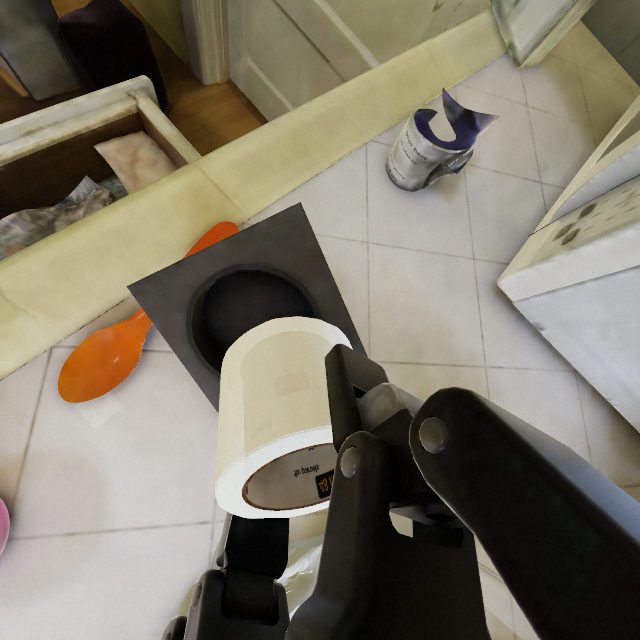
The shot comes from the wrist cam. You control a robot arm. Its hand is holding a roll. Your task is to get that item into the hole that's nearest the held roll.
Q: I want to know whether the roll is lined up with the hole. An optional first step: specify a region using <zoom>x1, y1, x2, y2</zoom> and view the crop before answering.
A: <zoom>110, 200, 470, 560</zoom>
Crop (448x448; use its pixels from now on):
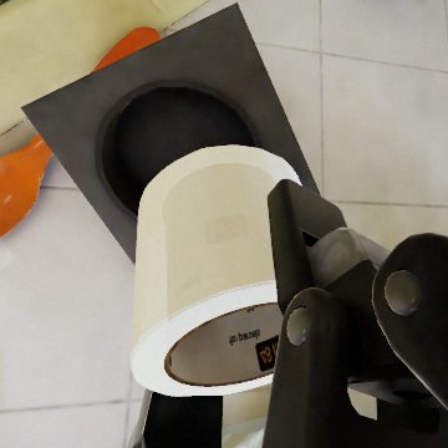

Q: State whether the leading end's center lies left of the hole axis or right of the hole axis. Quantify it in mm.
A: 19.1 mm right

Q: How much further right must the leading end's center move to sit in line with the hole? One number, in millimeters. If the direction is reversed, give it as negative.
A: -19.1

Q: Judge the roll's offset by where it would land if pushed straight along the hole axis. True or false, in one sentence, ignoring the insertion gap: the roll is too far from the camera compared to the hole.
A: True, it is too far from the camera.

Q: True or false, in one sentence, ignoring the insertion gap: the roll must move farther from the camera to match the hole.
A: False, it must not move farther from the camera.

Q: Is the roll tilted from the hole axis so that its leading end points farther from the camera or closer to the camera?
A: closer

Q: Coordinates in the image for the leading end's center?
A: [223, 208]

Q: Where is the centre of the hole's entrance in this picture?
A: [180, 163]

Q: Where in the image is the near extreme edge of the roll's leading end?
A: [247, 143]

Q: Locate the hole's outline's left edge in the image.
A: [101, 147]

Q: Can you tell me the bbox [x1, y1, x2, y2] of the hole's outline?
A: [101, 86, 257, 228]

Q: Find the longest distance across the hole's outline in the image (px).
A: 156

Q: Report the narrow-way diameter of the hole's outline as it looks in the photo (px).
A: 140

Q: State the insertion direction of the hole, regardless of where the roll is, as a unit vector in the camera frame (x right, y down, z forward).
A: [-0.07, -0.34, 0.94]
